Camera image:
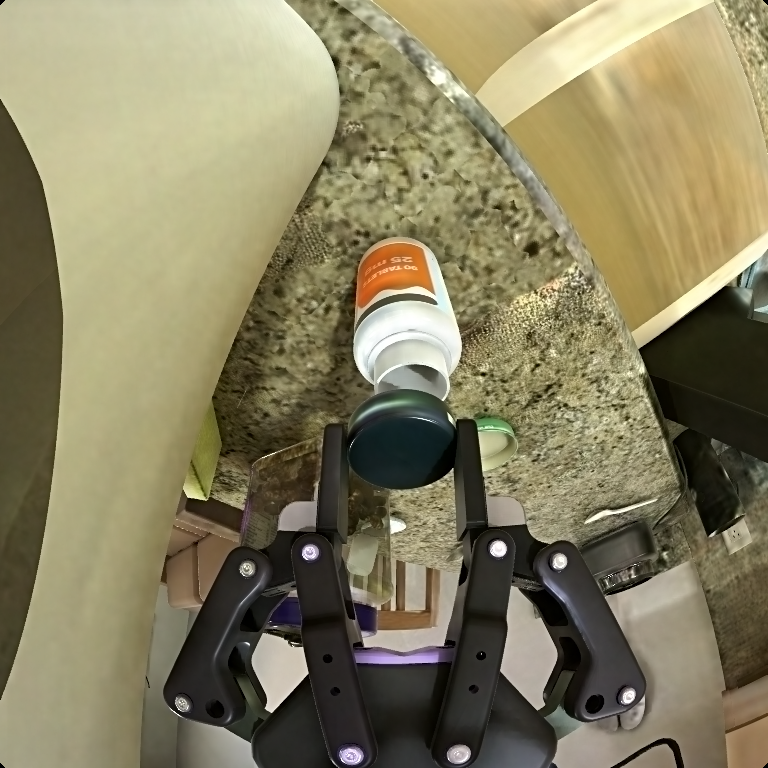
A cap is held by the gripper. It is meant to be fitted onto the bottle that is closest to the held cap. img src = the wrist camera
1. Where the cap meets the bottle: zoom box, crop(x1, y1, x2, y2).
crop(320, 330, 480, 490)
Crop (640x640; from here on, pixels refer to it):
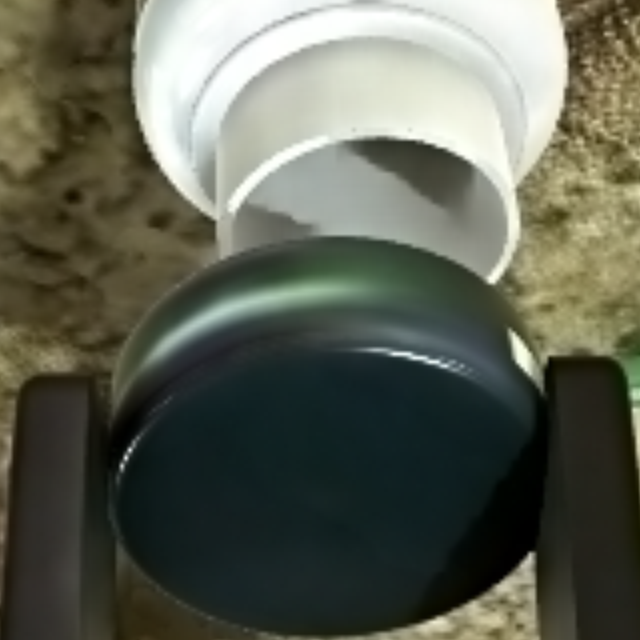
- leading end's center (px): [328, 402]
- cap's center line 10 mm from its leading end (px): [333, 481]
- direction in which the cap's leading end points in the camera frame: [-0.01, -0.61, 0.79]
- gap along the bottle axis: 22.4 mm
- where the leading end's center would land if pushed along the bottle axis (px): [315, 228]
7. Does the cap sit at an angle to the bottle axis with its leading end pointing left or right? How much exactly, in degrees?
0 deg
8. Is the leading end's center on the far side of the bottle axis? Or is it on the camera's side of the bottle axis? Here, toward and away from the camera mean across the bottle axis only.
camera's side
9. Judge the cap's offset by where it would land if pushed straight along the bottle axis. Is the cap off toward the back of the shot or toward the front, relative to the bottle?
Toward the front
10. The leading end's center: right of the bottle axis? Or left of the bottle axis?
left
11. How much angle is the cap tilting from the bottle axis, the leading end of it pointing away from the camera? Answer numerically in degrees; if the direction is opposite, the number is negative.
8
